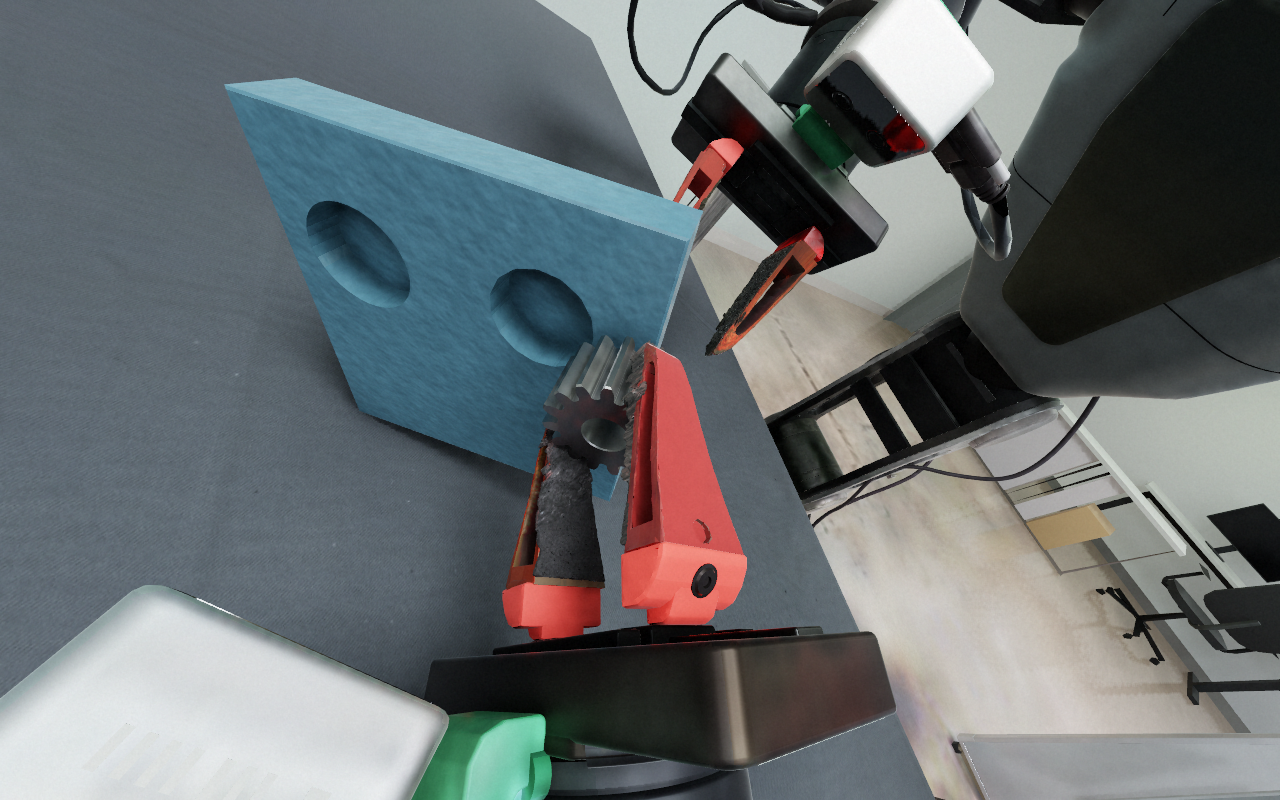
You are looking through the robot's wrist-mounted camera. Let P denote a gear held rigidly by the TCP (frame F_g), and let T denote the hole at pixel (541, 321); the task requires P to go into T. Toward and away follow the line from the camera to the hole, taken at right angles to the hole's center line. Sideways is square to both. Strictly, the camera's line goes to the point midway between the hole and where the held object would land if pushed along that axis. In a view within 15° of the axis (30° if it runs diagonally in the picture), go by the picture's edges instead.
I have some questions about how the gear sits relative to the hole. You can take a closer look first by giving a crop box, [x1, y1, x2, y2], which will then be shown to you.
[390, 110, 850, 570]
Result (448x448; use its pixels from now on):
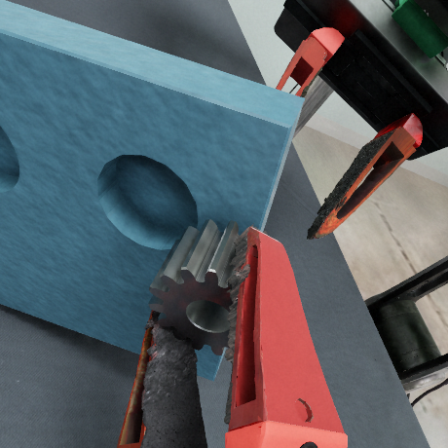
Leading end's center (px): (228, 266)
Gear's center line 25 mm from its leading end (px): (209, 316)
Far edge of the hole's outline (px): (130, 239)
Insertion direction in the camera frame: [0.26, -0.65, 0.71]
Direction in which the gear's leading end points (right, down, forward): [0.22, -0.68, 0.70]
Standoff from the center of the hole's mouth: 0.0156 m
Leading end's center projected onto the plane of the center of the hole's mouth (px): (239, 241)
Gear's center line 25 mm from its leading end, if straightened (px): (206, 314)

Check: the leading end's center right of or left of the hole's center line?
Right

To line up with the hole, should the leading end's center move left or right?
Left
